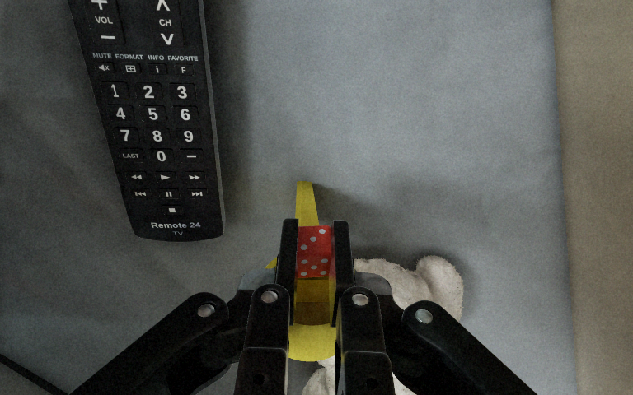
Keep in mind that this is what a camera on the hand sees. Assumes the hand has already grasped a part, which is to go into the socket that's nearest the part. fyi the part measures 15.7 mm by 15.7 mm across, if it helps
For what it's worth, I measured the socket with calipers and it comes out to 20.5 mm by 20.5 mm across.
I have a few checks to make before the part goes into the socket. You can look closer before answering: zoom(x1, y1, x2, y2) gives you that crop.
zoom(230, 210, 350, 330)
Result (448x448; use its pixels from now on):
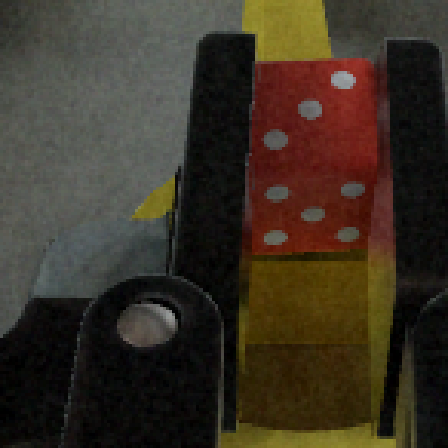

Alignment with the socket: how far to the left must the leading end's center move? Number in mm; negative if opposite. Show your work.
Leading end at [304, 199], socket at [301, 272]
Gap along the axis ≈ 9.4 mm
Pushed straight in, it lands at [300, 256]
Its miss has a component of 1.5 px to the left
Scale that way ≈ 8.64 px/mm
Offset = 1.5 / 8.64 = 0.2 mm
Answer: -0.2

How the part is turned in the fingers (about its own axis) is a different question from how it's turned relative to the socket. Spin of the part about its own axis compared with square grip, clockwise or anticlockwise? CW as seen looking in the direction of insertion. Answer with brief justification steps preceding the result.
Across its leading end, its midline runs from [234, 202] to [372, 196]
Square in the fingers, that would run from [234, 196] to [373, 202]
So it's rolled about 6° anticlockwise
Answer: anticlockwise

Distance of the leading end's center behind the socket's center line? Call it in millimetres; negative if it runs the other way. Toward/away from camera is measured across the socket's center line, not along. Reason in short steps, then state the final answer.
Leading end at [304, 199], socket at [301, 272]
Gap along the axis ≈ 9.4 mm
Pushed straight in, it lands at [300, 256]
Its miss has a component of 15.3 px away from the viewer
Scale that way ≈ 6.53 px/mm
Offset = 15.3 / 6.53 = 2.3 mm
Answer: +2.3

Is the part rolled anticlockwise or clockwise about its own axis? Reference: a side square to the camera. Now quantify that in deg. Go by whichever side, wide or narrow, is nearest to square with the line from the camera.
anticlockwise, 8°

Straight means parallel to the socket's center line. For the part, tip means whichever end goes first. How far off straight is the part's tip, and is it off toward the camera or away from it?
8°, away from the camera

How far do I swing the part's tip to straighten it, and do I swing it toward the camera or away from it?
8°, toward the camera
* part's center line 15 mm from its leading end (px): [309, 113]
